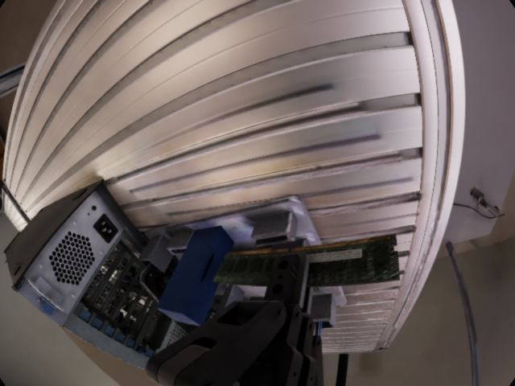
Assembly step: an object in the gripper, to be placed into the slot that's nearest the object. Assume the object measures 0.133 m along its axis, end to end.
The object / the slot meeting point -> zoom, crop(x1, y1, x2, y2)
crop(160, 160, 370, 370)
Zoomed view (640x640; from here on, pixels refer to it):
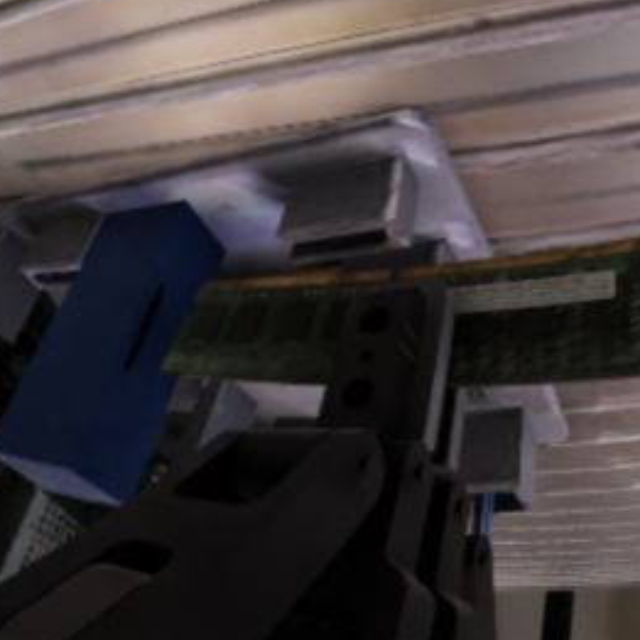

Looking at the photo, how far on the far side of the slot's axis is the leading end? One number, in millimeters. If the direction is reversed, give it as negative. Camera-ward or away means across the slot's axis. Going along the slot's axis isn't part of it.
-0.1

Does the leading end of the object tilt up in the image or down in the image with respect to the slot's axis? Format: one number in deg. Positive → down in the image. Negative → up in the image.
-3

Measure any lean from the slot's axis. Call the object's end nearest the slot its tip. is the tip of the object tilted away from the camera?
yes

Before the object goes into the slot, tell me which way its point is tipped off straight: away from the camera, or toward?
Away

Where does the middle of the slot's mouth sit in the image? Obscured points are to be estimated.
(145, 326)

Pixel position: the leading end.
(183, 326)

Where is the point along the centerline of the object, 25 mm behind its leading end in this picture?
(253, 327)

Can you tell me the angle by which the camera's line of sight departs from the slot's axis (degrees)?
48

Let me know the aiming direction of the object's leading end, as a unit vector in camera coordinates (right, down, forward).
[-0.81, 0.21, 0.55]

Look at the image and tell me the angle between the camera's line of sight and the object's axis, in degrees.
44

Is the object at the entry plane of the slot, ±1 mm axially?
no

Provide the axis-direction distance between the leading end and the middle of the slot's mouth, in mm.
14.1

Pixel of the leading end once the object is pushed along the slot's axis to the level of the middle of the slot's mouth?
(145, 327)
